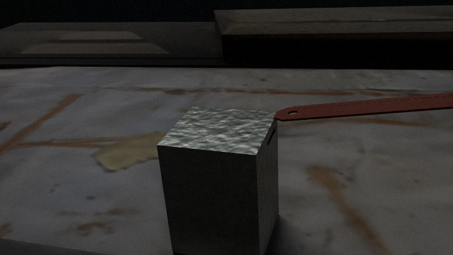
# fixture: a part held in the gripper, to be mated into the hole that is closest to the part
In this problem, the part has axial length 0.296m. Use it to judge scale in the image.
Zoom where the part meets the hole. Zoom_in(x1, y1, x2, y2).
zoom_in(230, 40, 380, 190)
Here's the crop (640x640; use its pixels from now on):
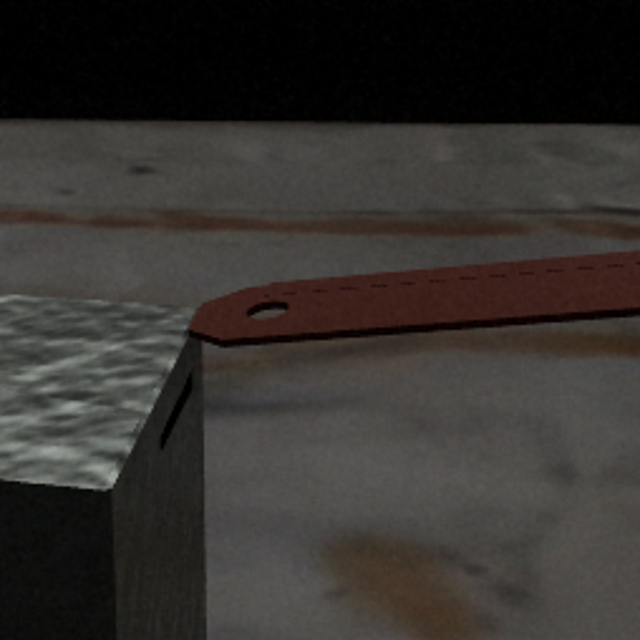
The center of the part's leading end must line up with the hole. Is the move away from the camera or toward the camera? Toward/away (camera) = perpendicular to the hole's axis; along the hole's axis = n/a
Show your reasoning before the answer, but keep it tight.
Leading end at (195, 319), hole at (176, 411)
Gap along the axis ≈ 0.5 mm
Pushed straight in, it lands at (190, 319)
Its miss has a component of 6.0 px away from the camera
Scale that way ≈ 2.14 px/mm
Offset = 6.0 / 2.14 = 2.8 mm
Answer: toward
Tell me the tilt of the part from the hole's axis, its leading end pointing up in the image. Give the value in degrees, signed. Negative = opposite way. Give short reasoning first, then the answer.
Leading end at (195, 319)
30 mm back along its center line: (522, 293)
If it were straight, that would be at (525, 344)
The difference has a component of 49.4 px up in the image
At about 11.25 px/mm, that's 49.4 / 11.25 = 4.4 mm
Its rear end leans asin(4.4 / 30) = 8° that way, so its leading end points down in the image
Answer: -8
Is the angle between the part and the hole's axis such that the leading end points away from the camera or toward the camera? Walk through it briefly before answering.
If it were straight, the part would be seen about 79° from end-on
It's seen about 74° from end-on
Its rear end leans 79 - 74 = 5° toward the camera, so its leading end points away from the camera
Answer: away
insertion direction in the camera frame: [-0.95, -0.08, 0.30]
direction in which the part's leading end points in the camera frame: [-0.92, 0.07, 0.39]
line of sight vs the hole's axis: 78 deg
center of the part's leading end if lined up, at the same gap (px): (182, 412)
